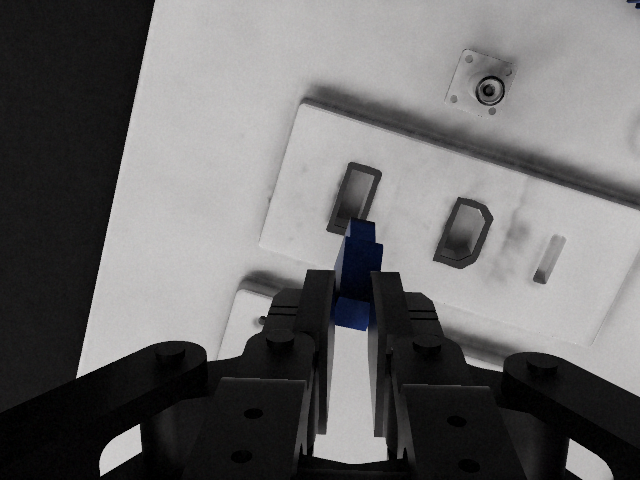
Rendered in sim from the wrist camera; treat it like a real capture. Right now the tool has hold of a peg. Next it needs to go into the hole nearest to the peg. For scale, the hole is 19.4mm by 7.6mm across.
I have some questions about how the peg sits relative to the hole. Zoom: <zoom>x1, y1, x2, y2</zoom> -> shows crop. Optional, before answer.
<zoom>250, 90, 520, 360</zoom>
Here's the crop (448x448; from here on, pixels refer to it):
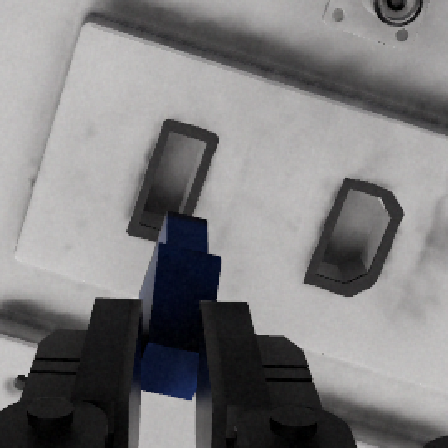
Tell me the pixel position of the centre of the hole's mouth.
[172, 184]
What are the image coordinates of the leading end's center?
[172, 258]
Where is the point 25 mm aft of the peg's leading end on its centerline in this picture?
[170, 367]
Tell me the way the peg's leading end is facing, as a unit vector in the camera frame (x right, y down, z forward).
[0.05, -0.63, 0.78]
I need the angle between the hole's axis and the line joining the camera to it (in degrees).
16.1°
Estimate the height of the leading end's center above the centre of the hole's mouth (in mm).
33 mm
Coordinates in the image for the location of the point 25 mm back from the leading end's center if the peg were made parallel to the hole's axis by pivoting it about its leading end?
[172, 319]
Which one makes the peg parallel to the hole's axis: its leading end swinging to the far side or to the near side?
Far side
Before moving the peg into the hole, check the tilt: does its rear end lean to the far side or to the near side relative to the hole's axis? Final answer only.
Far side
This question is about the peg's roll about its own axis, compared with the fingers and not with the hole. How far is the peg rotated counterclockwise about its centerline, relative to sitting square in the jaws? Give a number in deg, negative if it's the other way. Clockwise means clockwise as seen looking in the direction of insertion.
-13.9
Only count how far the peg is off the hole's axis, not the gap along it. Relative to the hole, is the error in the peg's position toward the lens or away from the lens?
Away from the lens
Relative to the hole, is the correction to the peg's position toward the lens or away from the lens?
Toward the lens
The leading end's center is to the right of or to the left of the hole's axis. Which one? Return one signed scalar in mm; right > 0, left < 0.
0
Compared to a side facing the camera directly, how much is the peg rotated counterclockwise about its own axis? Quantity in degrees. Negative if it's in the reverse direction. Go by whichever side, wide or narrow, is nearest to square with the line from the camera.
-14.4
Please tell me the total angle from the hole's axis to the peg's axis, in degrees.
19.2°
